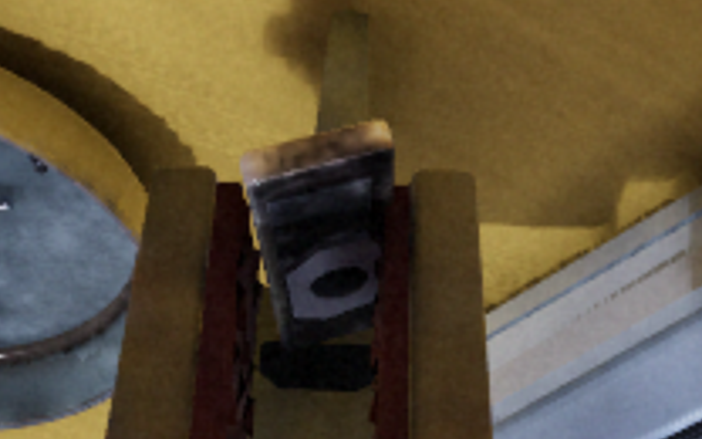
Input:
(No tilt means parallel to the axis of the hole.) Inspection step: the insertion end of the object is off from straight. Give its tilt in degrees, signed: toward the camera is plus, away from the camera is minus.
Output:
-12.8°
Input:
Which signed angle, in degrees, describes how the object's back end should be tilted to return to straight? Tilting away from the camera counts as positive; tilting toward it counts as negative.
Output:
+12.8°
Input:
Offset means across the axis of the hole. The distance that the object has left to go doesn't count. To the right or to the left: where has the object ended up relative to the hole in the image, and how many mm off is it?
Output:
To the right, 1.6 mm
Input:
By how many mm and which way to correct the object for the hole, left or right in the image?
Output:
1.6 mm left
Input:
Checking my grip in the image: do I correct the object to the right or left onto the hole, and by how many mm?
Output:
Left, 1.6 mm
